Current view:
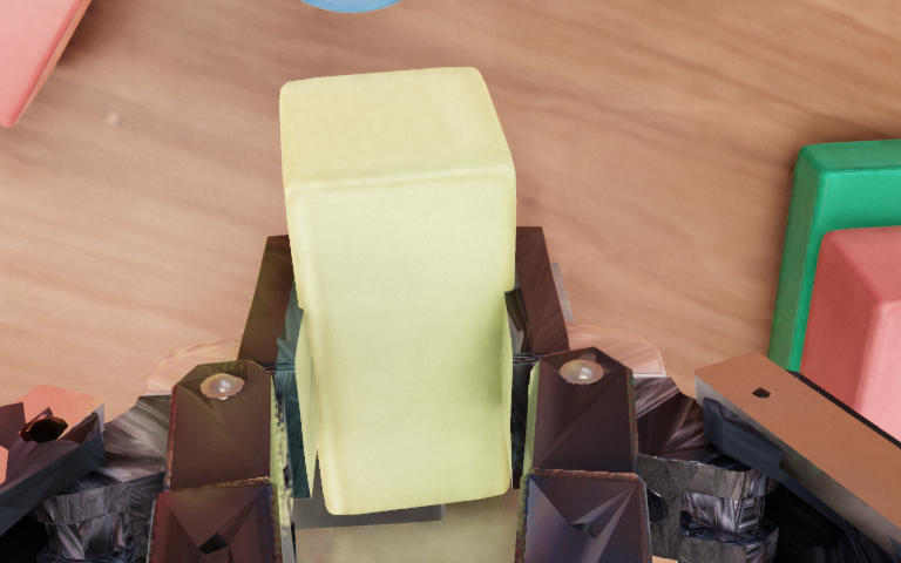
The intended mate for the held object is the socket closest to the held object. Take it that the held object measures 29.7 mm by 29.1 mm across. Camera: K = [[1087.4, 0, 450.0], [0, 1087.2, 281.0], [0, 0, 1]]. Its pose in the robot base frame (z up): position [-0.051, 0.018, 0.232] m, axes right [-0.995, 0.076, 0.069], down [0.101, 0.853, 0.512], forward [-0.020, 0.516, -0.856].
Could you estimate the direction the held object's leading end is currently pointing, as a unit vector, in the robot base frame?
[0.05, 0.99, -0.11]

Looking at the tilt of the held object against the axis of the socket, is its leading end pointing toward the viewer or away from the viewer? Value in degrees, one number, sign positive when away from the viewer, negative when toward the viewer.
7

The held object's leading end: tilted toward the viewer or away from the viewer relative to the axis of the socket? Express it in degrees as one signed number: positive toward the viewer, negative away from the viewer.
-7

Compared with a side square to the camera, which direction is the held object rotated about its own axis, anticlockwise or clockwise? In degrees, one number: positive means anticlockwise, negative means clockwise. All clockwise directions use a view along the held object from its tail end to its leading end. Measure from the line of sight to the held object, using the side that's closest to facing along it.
4

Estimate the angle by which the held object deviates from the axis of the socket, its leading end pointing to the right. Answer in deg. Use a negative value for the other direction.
0

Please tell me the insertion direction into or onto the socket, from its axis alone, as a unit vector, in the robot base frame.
[0.05, 1.00, 0.00]

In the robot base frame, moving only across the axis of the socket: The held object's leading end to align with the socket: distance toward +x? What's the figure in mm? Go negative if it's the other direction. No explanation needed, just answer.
9.7

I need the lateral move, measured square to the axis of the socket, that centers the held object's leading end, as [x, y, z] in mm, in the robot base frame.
[9.7, -0.5, -0.3]

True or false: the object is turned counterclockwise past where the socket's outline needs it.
True

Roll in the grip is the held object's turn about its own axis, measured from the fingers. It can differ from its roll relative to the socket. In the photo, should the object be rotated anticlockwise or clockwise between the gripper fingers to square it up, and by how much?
It should be rotated 6° clockwise between the fingers.

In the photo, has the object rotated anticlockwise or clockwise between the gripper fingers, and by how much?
It has rotated 6° anticlockwise between the fingers.
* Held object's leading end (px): (409, 442)
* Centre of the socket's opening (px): (352, 462)
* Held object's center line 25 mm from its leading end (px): (402, 326)
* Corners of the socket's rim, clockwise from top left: (270, 411), (437, 402), (446, 520), (254, 532)
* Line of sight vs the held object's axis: 44°
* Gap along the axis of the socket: 3.7 mm
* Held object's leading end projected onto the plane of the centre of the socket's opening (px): (410, 459)
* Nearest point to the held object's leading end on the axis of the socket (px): (350, 445)
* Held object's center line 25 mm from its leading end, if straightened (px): (402, 315)
